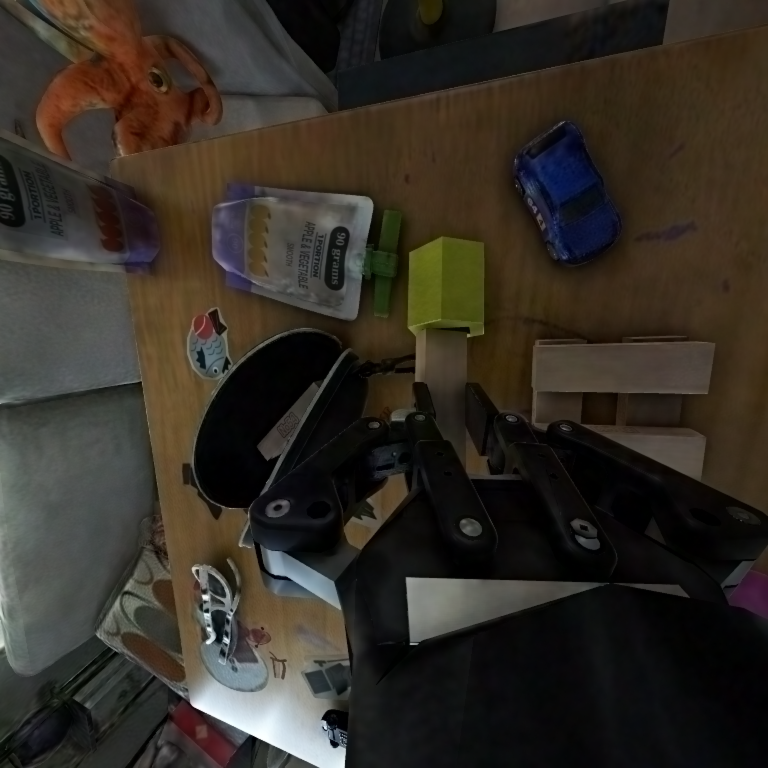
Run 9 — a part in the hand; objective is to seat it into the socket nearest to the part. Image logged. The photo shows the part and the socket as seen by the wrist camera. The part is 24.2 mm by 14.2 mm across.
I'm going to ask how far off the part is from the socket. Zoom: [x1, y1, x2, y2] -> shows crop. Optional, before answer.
[380, 290, 530, 440]
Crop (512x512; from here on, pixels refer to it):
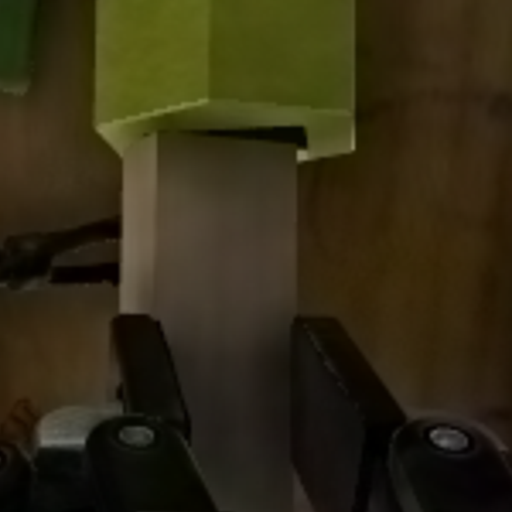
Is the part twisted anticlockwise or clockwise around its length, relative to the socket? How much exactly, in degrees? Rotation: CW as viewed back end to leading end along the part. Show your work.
Across its leading end, its midline runs from [139, 139] to [275, 152]
Matched to the socket, that would run from [134, 149] to [285, 142]
So it's rolled about 34° clockwise
So: 34° clockwise
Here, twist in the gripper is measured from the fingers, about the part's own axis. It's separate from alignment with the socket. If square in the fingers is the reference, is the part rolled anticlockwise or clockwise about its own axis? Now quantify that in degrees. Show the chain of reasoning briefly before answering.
Across its leading end, its midline runs from [139, 139] to [275, 152]
Square in the fingers, that would run from [133, 144] to [283, 148]
So it's rolled about 16° clockwise
So: 16° clockwise
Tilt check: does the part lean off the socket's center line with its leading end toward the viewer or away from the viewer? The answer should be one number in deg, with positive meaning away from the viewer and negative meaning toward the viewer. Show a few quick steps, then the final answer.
If it were straight, the part would be seen about 76° from end-on
It's seen about 77° from end-on
Its back end leans 77 - 76 = 1° away from the viewer, so its leading end points toward the viewer
So: -1
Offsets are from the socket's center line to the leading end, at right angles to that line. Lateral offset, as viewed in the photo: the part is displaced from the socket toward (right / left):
Left
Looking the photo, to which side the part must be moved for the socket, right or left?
Right
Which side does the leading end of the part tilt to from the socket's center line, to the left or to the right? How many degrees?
0°
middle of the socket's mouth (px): [227, 141]
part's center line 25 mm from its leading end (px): [206, 299]
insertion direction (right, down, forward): [0.03, -1.00, 0.08]
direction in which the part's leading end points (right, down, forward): [0.02, -1.00, 0.06]
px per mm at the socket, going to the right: 6.2
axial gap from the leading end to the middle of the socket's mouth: 1.4 mm
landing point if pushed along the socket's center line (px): [208, 137]
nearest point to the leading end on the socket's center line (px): [227, 149]
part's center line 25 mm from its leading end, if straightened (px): [206, 299]
